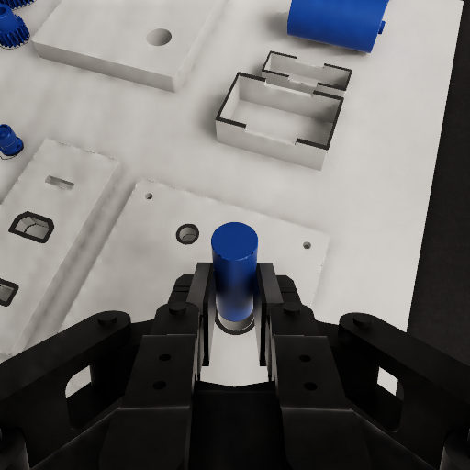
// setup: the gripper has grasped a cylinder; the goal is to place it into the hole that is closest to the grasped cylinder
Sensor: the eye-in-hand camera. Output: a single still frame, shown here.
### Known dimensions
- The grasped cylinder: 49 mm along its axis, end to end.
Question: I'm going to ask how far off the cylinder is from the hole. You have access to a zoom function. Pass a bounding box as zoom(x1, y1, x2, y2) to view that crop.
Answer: zoom(150, 230, 310, 390)
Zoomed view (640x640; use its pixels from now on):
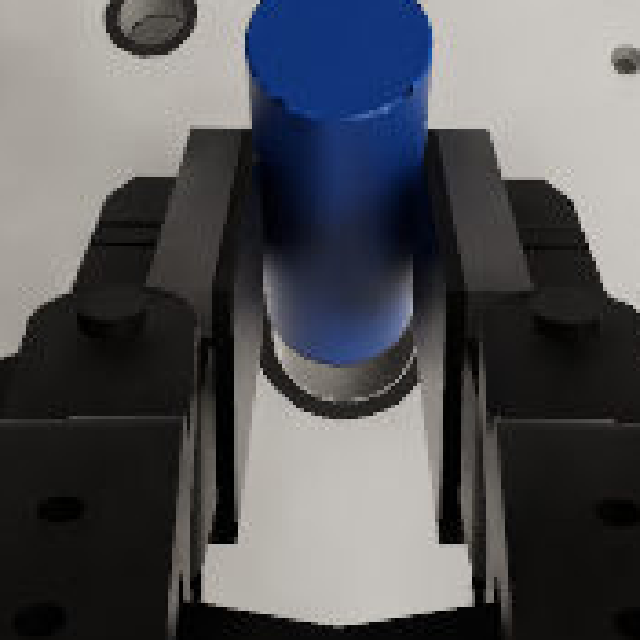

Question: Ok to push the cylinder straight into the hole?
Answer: Not yet. Tilt the cylinder's top 10 degrees toward the bottom of the picture, pivoting on its bottom. Move the cylinder 2.2 mm toward the top of the picture. Then push it straight in.
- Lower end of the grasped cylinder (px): (339, 299)
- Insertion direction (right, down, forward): [0.01, 0.43, 0.90]
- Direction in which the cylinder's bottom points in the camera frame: [0.00, 0.58, 0.81]
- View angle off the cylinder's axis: 26 degrees
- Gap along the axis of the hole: 20.8 mm
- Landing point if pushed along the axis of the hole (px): (342, 348)
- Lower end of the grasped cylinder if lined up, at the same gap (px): (343, 279)
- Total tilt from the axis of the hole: 10 degrees
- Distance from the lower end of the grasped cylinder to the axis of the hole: 2.3 mm
